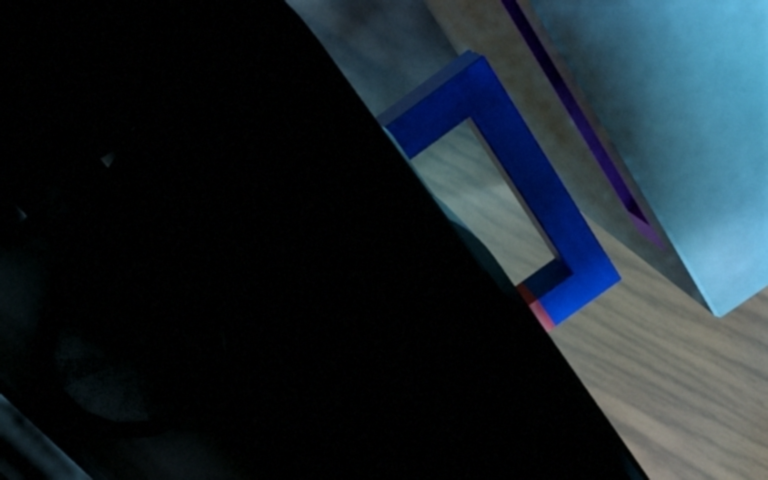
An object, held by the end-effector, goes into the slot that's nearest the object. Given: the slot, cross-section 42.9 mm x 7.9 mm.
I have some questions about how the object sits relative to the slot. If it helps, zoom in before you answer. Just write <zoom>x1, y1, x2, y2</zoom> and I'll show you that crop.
<zoom>348, 0, 768, 420</zoom>
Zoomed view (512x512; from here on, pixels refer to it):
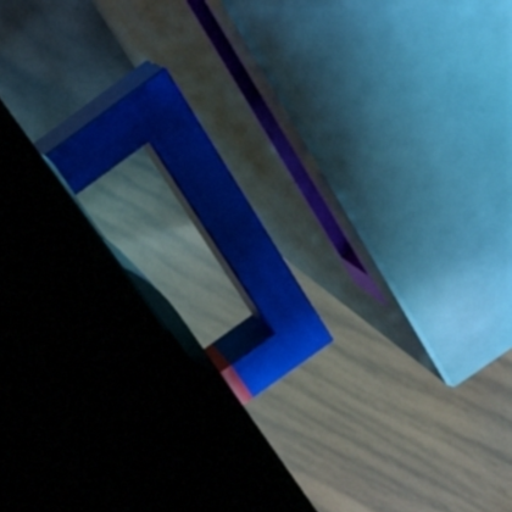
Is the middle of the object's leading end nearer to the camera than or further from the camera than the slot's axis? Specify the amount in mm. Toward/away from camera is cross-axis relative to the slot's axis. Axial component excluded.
3.3 mm nearer
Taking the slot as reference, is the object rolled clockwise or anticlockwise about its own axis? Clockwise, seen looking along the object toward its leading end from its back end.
Clockwise
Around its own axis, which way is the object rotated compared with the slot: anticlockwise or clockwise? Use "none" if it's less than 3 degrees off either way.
none
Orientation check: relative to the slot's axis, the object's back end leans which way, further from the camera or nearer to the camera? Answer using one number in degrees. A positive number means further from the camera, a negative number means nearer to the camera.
-1.3
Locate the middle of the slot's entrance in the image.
(276, 136)
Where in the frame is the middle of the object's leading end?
(244, 205)
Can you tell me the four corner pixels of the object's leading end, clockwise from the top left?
(147, 58), (165, 66), (334, 340), (309, 320)
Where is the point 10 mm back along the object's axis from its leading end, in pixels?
(177, 254)
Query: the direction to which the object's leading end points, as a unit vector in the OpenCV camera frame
[0.81, -0.59, -0.05]
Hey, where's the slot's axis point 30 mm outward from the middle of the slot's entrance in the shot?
(79, 277)
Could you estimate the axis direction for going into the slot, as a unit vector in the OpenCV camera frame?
[0.81, -0.58, -0.07]
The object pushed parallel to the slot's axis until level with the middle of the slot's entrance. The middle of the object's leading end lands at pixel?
(303, 163)
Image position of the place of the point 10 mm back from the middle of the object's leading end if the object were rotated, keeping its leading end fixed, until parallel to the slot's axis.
(177, 253)
